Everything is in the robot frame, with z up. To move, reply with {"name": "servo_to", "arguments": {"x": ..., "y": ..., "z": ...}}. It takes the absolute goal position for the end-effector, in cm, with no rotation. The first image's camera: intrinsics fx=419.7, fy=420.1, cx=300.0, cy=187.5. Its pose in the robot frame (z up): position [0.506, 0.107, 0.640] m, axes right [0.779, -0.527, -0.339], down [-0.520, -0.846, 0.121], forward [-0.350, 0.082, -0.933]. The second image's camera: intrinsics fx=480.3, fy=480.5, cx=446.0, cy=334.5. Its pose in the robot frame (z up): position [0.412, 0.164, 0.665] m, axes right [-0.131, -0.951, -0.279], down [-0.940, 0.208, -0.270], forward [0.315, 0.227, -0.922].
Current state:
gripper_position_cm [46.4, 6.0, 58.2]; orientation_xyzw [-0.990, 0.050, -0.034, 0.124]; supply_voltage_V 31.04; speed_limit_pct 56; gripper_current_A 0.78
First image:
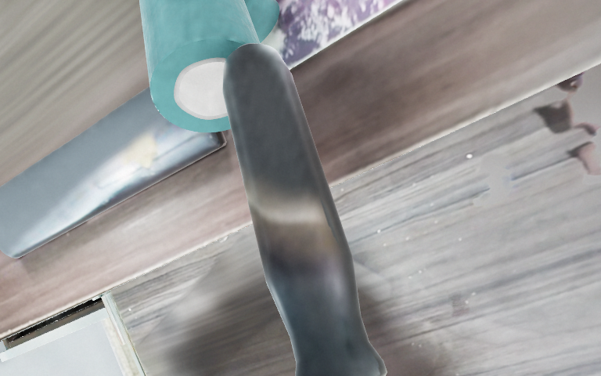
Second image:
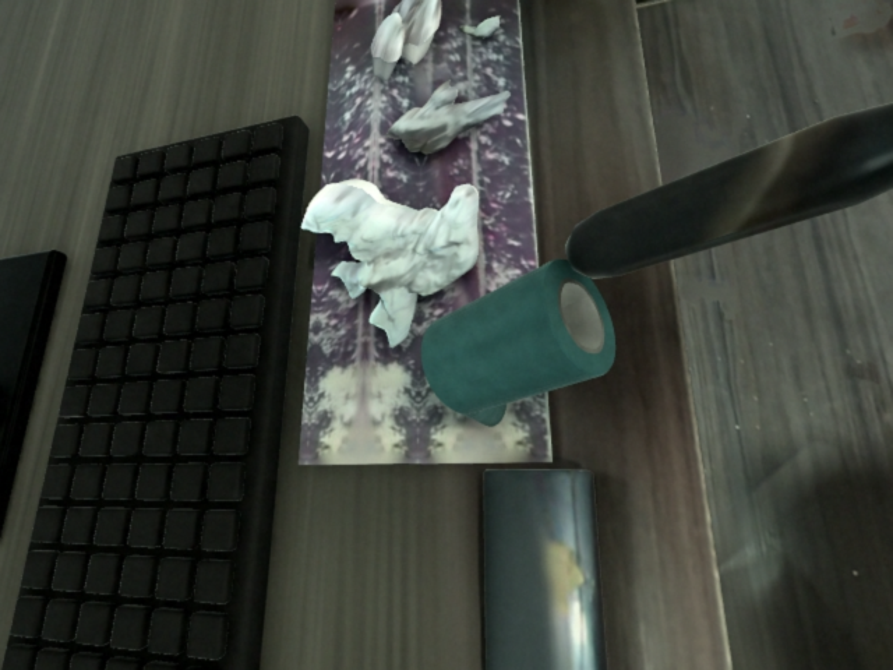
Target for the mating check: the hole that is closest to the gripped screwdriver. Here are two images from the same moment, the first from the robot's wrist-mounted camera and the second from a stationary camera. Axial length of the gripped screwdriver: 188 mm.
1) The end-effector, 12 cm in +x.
{"name": "servo_to", "arguments": {"x": 58.4, "y": 6.0, "z": 58.2}}
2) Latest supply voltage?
31.04 V
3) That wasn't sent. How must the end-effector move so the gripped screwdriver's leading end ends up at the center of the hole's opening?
{"name": "servo_to", "arguments": {"x": 44.7, "y": 6.0, "z": 57.8}}
